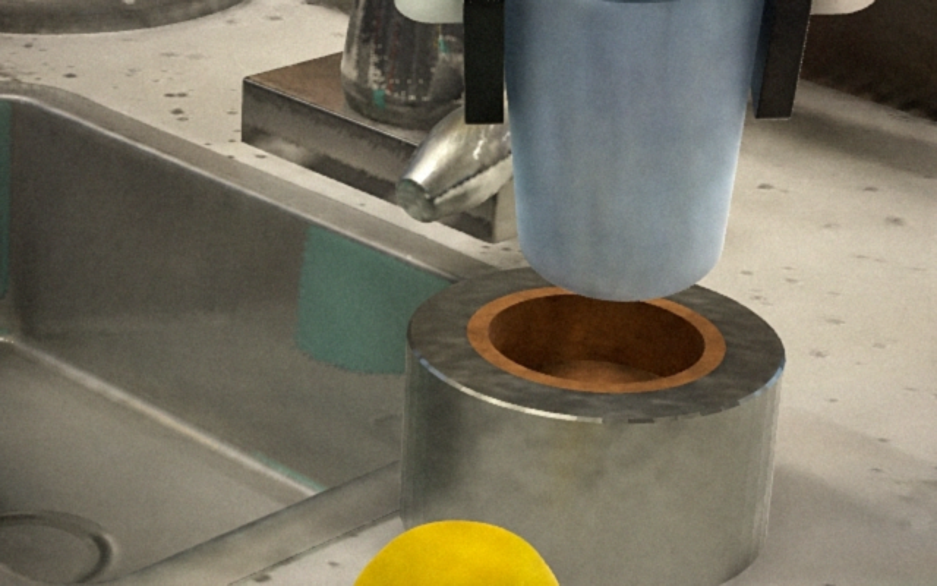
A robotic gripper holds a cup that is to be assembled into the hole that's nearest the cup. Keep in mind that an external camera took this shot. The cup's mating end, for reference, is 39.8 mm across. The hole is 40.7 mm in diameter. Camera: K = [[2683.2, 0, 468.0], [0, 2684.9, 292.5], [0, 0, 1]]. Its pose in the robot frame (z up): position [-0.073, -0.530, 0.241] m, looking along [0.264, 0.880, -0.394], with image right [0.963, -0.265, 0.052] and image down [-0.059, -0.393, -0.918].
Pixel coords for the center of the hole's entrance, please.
[596, 337]
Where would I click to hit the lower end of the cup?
[620, 242]
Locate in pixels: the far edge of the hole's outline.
[599, 294]
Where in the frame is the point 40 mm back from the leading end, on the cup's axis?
[628, 58]
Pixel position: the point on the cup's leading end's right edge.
[723, 247]
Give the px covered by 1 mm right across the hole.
5.4
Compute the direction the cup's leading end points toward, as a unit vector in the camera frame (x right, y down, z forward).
[0.00, 0.80, 0.61]
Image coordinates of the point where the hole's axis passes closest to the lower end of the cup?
[603, 244]
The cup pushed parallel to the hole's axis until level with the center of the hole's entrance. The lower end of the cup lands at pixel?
[613, 334]
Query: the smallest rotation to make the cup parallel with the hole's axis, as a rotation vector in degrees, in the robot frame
[-13, 7, 0]
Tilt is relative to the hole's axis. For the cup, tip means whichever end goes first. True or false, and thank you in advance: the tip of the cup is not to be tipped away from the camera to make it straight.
True
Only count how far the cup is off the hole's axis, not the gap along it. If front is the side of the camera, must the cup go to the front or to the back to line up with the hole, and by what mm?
To the front, 2.0 mm.
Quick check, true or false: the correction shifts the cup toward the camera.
True
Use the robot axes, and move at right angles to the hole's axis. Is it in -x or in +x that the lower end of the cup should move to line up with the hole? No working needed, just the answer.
-x
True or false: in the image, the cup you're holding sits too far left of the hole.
False
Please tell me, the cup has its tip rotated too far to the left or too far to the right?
Too far to the right.
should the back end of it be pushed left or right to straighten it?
right
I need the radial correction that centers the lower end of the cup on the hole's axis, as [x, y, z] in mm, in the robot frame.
[-3.6, -0.8, 0.0]
